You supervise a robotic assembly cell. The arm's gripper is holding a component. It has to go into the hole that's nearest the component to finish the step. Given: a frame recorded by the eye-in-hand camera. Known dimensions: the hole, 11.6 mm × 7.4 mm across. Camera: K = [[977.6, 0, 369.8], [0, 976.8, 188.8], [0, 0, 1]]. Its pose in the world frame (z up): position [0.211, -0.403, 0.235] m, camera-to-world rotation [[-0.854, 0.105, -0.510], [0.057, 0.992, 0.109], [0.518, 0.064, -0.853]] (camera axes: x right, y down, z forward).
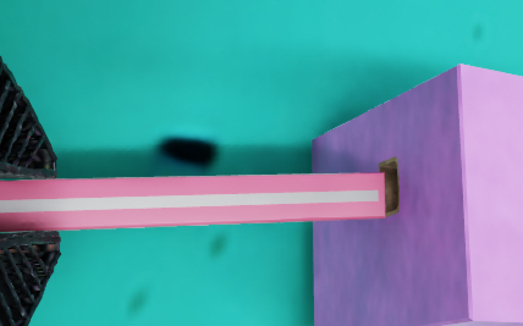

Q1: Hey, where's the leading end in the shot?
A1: [381, 195]
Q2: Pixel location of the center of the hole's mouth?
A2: [389, 187]
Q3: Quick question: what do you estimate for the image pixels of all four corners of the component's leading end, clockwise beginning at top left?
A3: [375, 173], [385, 172], [386, 218], [377, 218]
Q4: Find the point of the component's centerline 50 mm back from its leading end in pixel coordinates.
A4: [158, 202]
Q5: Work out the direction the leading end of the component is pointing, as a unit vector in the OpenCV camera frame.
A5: [0.93, -0.03, 0.36]
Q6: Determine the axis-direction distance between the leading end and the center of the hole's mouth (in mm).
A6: 4.9 mm
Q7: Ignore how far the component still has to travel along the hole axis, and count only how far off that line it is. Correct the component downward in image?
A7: No
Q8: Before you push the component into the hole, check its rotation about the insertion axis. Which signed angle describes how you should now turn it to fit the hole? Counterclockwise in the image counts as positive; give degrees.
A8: +11°
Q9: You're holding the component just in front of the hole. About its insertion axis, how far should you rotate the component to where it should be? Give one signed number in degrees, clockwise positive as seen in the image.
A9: -11°
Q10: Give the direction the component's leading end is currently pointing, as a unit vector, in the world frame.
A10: [-0.98, 0.07, 0.17]
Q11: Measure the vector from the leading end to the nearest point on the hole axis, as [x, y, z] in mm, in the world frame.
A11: [-0.4, -2.0, -4.8]
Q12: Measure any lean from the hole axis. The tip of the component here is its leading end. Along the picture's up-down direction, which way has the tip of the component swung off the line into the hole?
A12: Upward
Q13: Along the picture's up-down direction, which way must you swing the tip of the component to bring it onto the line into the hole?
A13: Downward
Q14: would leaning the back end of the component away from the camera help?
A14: no
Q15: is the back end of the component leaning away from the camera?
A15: yes
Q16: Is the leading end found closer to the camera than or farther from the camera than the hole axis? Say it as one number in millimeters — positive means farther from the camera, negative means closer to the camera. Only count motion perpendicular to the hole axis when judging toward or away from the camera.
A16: -4.8
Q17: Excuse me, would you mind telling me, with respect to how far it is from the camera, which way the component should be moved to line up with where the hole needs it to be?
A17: Farther from the camera
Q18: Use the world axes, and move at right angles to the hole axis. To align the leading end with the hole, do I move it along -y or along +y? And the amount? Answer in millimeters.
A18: -y, 2.0 mm
